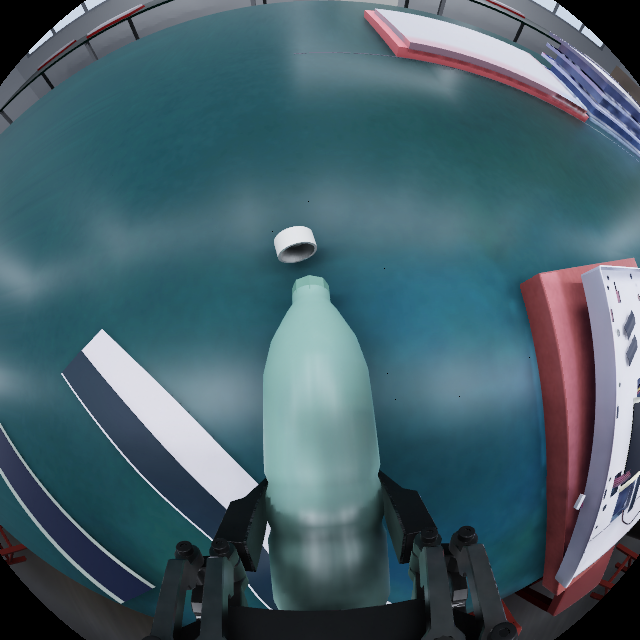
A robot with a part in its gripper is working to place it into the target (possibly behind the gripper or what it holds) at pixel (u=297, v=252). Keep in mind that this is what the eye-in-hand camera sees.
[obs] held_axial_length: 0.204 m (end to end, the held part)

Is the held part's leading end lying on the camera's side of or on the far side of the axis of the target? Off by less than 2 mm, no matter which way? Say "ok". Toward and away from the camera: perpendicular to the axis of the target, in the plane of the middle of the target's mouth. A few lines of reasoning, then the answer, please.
Leading end at [310, 286], target at [297, 252]
Gap along the axis ≈ 31.6 mm
Pushed straight in, it lands at [298, 248]
Its miss has a component of 4.4 px towards the camera
Scale that way ≈ 0.63 px/mm
Offset = 4.4 / 0.63 = 7.0 mm
Answer: camera's side
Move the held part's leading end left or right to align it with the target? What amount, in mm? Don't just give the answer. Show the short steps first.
Leading end at [310, 286], target at [297, 252]
Gap along the axis ≈ 31.6 mm
Pushed straight in, it lands at [298, 248]
Its miss has a component of 2.4 px right
Scale that way ≈ 1.36 px/mm
Offset = 2.4 / 1.36 = 1.8 mm
Answer: 1.8 mm left
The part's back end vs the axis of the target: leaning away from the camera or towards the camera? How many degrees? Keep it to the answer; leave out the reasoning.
18° towards
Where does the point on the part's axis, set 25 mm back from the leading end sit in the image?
[312, 318]
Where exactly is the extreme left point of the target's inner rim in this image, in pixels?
[280, 258]
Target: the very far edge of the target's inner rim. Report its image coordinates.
[299, 260]
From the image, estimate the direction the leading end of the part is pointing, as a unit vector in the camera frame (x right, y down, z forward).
[-0.07, -0.86, 0.51]
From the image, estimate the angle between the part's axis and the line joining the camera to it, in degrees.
53
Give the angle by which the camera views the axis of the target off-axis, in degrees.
62
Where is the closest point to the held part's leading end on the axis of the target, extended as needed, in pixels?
[308, 290]
